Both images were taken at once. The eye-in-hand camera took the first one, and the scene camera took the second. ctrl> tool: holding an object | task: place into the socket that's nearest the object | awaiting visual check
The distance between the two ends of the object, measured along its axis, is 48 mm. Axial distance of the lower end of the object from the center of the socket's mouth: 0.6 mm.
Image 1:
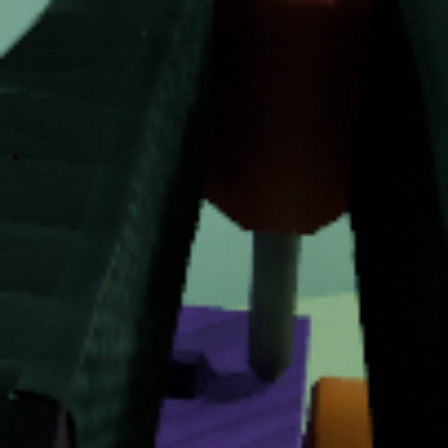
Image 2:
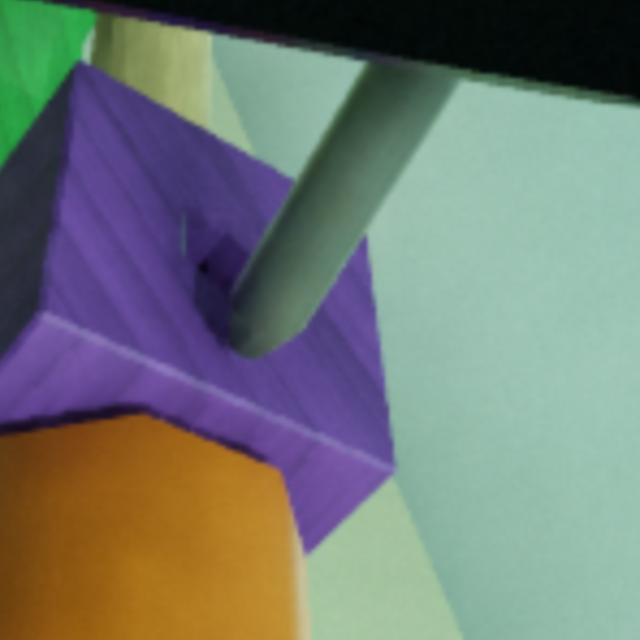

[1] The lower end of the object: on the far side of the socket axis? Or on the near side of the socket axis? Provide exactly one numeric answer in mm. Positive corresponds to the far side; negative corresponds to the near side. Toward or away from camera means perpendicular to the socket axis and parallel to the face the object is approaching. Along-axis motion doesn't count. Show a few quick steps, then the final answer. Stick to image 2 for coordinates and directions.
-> Image 2: bottom at (243, 348), socket at (234, 256)
Image 1: bottom at (267, 376), socket at (174, 373)
Let g be the gap along the axis, d the offset away from image 2's camera, and s the offset to the right in image 2
s ≈ 3.8 mm
In image 2 it looks -3.5 mm out along the axis: 0.85 g + 0.52 d - 0.01 s = -3.5
In image 1 it looks 8.5 mm across the axis (right is positive): -0.86 d + 0.51 s = 8.5
Solving: g = 0.6 mm, d = -7.6 mm
Answer: -7.6
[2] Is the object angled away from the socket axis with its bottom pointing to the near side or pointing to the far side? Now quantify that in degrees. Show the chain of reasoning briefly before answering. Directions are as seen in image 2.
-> If it were straight, the object would be seen about 56° from end-on
It's seen about 53° from end-on
Its top leans 56 - 53 = 3° to the near side, so its bottom points to the far side
Answer: Far side, 3°
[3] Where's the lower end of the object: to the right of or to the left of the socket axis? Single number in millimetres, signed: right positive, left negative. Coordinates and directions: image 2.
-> +3.8
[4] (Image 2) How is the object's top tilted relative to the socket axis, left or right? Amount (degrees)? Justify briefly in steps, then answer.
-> Bottom at (243, 348)
10 mm back along its center line: (326, 213)
If it were straight, that would be at (354, 227)
The difference has a component of 29.8 px left
At about 19.93 px/mm, that's 29.8 / 19.93 = 1.5 mm
Its top leans asin(1.5 / 10) = 9° that way, so its bottom points right
Answer: Left, 9°
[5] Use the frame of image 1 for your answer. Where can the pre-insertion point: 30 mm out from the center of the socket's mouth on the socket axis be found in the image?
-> (187, 95)
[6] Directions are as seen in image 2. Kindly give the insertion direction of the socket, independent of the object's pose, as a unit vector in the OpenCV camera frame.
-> [-0.66, 0.62, 0.43]
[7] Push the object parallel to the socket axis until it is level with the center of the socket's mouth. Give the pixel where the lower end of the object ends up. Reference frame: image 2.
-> (237, 354)
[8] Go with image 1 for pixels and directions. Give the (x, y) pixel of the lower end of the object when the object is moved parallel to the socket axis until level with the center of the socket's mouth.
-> (267, 381)
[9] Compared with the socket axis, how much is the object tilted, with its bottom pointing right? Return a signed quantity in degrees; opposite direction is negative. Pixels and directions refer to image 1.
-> +1
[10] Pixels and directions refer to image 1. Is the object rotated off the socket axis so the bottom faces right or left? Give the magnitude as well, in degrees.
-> Right, 1°
